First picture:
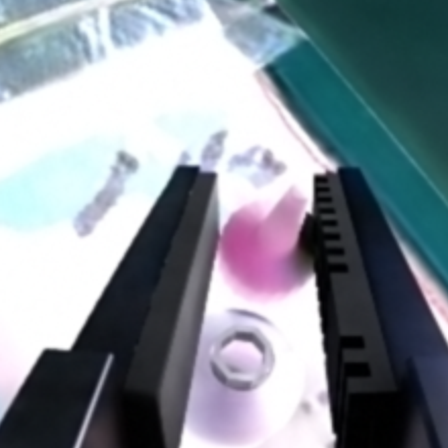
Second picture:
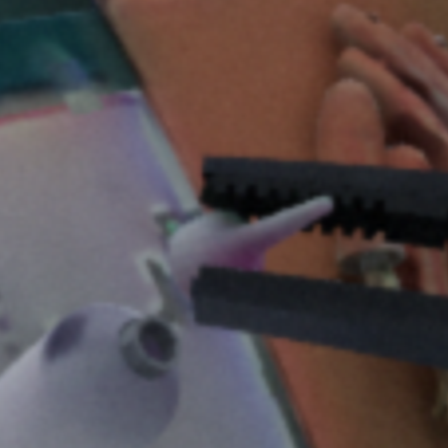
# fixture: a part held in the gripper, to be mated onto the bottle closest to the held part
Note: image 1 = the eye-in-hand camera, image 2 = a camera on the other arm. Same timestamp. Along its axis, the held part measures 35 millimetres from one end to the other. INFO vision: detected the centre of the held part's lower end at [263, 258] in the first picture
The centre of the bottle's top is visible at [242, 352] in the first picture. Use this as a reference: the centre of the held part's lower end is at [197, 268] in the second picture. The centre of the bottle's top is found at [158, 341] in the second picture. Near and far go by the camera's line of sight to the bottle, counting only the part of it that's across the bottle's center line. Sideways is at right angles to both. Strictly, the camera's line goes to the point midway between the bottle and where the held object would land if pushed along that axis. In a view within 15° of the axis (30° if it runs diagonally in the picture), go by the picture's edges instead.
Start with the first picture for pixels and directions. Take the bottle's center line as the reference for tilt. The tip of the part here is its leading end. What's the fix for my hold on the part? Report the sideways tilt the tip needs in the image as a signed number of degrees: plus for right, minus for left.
3°
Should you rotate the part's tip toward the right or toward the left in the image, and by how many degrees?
Toward the right, 3°
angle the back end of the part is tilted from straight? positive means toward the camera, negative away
+12°
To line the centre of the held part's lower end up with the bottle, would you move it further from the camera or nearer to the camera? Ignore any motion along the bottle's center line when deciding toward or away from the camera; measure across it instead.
Nearer
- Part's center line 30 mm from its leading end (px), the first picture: [291, 201]
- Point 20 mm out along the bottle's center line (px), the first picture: [250, 319]
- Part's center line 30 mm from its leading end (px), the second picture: [309, 213]
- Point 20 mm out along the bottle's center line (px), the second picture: [208, 305]
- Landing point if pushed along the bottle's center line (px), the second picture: [126, 322]
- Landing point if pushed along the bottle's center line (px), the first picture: [250, 317]
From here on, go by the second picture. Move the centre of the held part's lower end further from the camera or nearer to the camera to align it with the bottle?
Further
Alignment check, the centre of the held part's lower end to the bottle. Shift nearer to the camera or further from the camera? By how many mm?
Further, 4.2 mm
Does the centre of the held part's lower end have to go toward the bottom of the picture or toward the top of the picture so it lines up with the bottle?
Down
